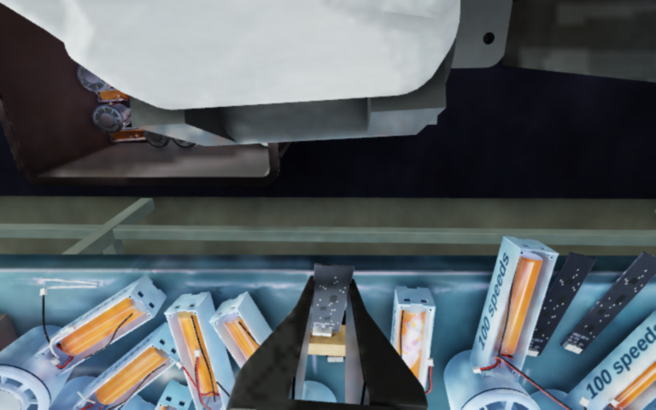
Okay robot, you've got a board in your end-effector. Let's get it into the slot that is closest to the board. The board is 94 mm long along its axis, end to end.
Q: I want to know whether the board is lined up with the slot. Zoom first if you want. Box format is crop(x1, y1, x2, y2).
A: crop(280, 290, 380, 390)
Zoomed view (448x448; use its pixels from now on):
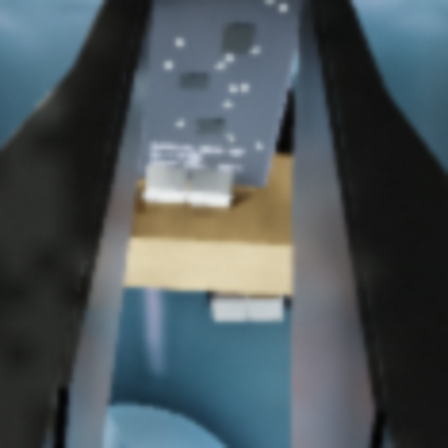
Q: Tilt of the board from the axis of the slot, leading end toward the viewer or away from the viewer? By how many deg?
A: away, 1°
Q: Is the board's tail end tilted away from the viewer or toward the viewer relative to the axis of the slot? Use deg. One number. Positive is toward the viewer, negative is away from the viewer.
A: +1
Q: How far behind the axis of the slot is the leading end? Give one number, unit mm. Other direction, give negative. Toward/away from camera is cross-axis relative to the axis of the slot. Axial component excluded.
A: -3.5
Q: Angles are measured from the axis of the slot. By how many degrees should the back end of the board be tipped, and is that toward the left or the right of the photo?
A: 4°, toward the left.
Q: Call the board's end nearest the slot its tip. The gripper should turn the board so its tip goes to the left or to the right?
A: So the tip goes to the right.
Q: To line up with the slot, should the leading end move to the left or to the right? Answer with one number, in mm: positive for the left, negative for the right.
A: +1.5
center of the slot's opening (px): [192, 199]
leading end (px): [201, 191]
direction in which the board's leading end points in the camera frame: [-0.06, 0.61, 0.79]
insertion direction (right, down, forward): [0.02, 0.63, 0.78]
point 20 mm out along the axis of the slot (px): [188, 153]
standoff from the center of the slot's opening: 13.0 mm
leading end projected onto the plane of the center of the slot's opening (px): [203, 220]
